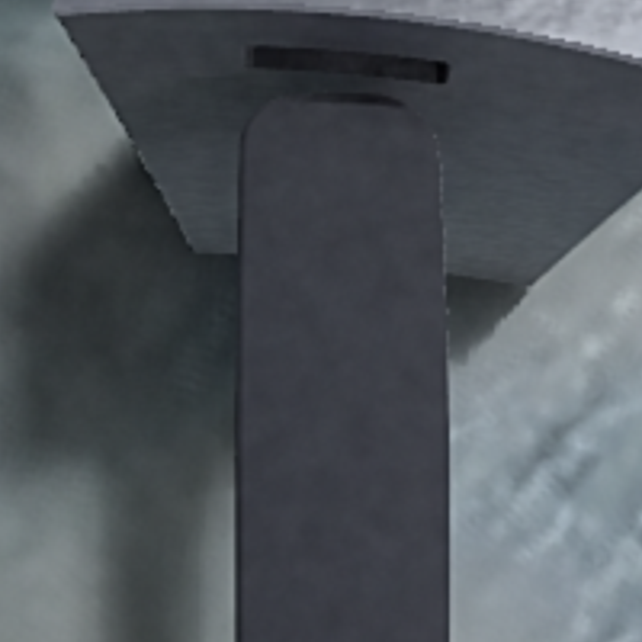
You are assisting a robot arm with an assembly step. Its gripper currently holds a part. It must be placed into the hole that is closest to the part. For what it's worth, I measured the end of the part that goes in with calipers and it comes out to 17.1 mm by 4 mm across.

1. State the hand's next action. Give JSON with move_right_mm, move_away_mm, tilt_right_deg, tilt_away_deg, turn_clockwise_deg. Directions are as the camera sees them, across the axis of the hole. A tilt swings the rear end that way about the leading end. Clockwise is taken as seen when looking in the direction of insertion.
{"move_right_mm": 0.3, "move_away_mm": -1.9, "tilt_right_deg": -5, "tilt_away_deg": 11, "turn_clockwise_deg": -1}
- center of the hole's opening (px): (345,62)
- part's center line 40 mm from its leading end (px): (341,510)
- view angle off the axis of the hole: 63°
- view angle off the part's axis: 54°
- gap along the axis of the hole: 3.4 mm
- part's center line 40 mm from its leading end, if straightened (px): (300,514)
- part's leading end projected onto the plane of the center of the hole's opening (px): (341,70)
